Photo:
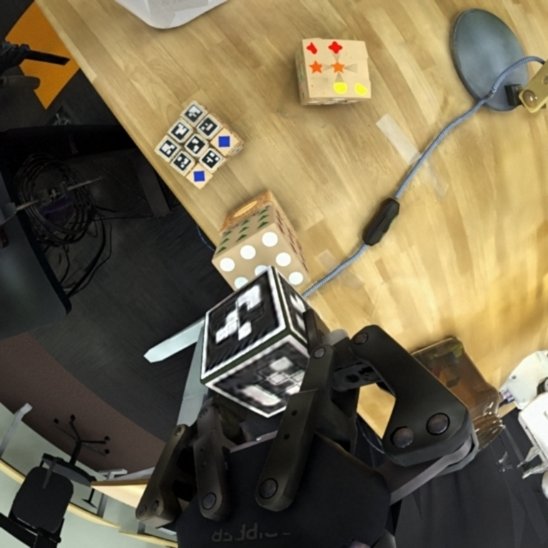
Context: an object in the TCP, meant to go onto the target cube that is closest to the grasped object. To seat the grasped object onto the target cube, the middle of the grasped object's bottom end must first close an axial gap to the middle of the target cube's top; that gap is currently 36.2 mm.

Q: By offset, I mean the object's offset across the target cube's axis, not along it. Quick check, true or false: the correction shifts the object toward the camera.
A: True

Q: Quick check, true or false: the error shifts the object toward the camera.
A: False

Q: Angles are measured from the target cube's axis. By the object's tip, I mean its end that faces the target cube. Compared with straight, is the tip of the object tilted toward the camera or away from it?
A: The tip is tilted 5° toward the camera.

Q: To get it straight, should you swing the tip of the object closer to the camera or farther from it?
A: farther

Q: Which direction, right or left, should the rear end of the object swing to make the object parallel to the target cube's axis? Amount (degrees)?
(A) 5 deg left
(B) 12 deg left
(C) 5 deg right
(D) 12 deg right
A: A

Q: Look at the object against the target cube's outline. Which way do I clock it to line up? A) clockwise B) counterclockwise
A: A

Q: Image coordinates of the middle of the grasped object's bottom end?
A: (263, 314)

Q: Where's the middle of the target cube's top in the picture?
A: (262, 272)

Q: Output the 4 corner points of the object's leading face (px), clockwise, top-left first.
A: (204, 312), (271, 262), (320, 314), (258, 353)

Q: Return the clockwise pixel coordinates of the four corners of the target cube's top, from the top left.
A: (211, 262), (274, 223), (311, 281), (252, 313)

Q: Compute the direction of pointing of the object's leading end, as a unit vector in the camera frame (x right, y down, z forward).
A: [-0.13, -0.54, 0.83]

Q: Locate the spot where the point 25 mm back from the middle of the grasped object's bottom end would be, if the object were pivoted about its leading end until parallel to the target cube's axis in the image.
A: (263, 339)

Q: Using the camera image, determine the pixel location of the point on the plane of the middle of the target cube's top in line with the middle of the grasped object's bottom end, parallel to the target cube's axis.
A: (263, 286)
